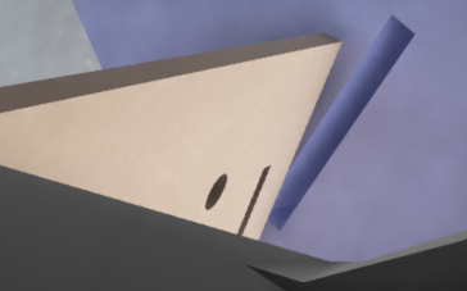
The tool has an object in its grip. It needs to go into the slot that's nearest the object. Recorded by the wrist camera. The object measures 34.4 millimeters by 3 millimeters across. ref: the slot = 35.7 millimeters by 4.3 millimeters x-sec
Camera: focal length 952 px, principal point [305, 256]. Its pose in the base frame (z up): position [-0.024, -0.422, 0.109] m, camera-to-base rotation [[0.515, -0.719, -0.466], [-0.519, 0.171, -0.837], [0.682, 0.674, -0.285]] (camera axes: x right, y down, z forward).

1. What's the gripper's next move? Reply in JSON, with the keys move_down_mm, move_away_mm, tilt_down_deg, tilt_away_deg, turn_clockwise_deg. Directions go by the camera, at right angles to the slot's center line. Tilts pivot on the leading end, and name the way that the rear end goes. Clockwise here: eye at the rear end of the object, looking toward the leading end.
{"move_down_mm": -1.7, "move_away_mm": -7.4, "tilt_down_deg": -6, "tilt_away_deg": 11, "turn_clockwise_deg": 12}

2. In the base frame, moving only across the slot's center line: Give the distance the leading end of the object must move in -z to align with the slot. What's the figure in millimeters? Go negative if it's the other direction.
-4

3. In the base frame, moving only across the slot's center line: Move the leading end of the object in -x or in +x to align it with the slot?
+x

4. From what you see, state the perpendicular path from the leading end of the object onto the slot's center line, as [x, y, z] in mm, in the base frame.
[6.5, 0.0, 4.0]

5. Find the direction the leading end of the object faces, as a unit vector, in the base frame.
[-0.06, -0.97, -0.21]

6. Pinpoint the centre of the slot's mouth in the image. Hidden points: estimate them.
[332, 129]

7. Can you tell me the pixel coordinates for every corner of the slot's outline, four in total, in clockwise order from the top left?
[392, 14], [415, 34], [279, 231], [260, 212]

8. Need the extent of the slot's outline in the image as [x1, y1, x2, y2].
[260, 14, 415, 231]

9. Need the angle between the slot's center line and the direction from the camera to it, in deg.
30

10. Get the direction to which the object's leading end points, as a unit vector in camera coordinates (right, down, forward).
[0.33, -0.27, 0.91]

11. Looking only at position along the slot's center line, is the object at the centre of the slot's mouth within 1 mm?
yes

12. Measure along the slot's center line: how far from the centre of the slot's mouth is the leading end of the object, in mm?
1 mm

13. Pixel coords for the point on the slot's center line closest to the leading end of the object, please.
[329, 129]

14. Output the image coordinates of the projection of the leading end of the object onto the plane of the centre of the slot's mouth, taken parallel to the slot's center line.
[290, 146]
